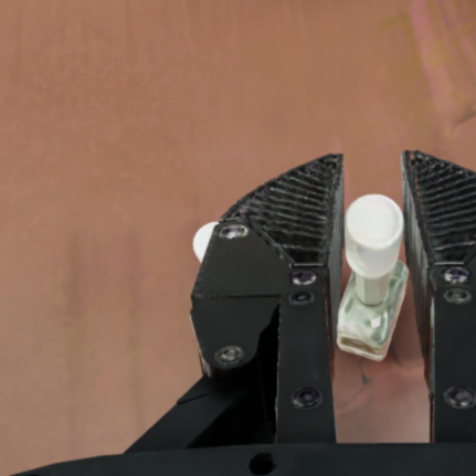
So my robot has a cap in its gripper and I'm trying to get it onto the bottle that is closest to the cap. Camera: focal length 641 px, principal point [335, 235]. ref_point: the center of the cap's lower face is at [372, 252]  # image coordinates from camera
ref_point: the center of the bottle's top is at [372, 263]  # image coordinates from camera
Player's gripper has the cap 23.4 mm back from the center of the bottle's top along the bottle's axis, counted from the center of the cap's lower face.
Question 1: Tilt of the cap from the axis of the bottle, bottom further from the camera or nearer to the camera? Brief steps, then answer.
If it were straight, the cap would be seen about 23° from end-on
It's seen about 16° from end-on
Its upper end leans 23 - 16 = 7° nearer to the camera, so its bottom points further from the camera
Answer: further
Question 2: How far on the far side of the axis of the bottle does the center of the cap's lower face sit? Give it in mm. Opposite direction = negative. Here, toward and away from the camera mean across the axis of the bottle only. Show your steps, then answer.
Bottom at [372, 252], bottle at [372, 263]
Gap along the axis ≈ 23.4 mm
Pushed straight on, it lands at [371, 279]
Its miss has a component of 15.4 px nearer to the camera
Scale that way ≈ 2.72 px/mm
Offset = 15.4 / 2.72 = 5.7 mm
Answer: -5.7
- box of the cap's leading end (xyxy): [345, 227, 398, 277]
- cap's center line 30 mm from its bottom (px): [374, 220]
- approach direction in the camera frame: [0.05, 0.42, 0.91]
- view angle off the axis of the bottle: 22°
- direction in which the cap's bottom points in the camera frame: [0.04, 0.30, 0.95]
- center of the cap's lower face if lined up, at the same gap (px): [372, 235]
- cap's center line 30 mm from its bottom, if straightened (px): [372, 207]
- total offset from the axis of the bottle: 5.6 mm
